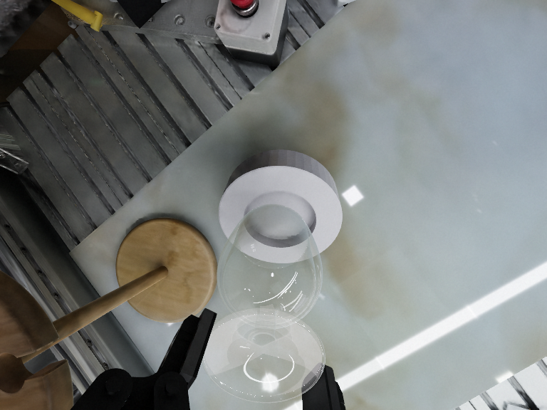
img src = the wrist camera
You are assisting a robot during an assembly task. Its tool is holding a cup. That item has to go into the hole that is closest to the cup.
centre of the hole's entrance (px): (279, 221)
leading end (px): (272, 237)
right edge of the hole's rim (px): (315, 224)
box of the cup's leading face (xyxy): [236, 203, 309, 269]
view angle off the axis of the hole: 39°
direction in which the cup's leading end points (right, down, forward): [0.04, -0.34, 0.94]
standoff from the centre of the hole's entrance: 34.2 mm

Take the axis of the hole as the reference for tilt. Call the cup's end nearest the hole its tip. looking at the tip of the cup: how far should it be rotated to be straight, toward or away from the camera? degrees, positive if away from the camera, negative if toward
-16°

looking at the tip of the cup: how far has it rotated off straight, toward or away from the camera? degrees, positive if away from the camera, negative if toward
+16°

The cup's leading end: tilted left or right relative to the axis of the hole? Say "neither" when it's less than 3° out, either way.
neither

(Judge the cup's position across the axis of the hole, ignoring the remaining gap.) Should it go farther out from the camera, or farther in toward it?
Farther out from the camera, 5.9 mm.
